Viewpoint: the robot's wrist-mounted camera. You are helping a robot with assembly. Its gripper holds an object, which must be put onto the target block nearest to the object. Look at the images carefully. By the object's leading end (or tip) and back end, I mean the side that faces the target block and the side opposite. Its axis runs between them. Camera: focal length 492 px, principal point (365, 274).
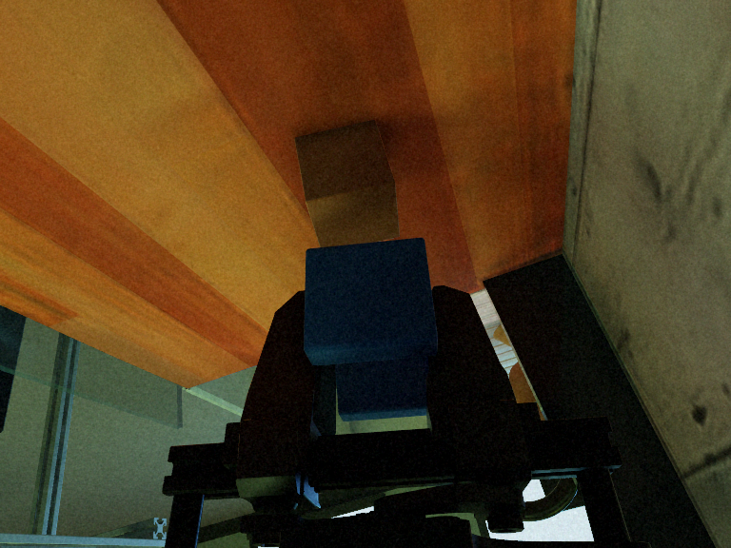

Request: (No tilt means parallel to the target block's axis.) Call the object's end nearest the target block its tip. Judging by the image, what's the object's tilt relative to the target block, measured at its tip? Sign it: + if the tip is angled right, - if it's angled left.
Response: 9°
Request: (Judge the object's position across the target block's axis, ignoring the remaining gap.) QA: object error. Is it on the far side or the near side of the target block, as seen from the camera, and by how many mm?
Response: Near side, 0.8 mm
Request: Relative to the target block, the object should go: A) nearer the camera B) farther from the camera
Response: B
